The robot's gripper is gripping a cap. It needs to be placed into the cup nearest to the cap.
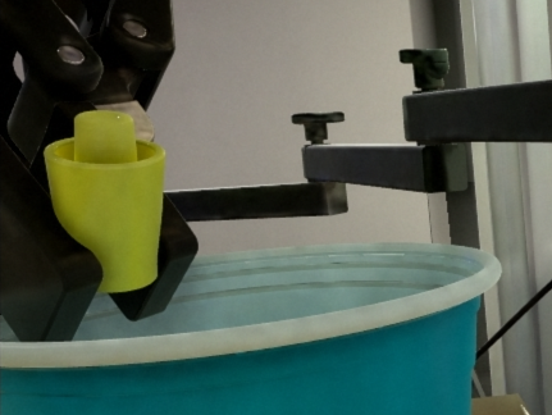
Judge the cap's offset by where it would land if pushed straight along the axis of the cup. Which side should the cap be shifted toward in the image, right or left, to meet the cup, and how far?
Right, 19.0 mm

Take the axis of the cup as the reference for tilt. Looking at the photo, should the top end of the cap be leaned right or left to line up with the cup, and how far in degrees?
Left, 6°

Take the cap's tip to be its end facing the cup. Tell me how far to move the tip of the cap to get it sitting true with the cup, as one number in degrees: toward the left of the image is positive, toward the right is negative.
-6°

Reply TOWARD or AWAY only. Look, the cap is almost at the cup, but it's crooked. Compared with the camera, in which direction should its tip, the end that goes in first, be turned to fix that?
TOWARD
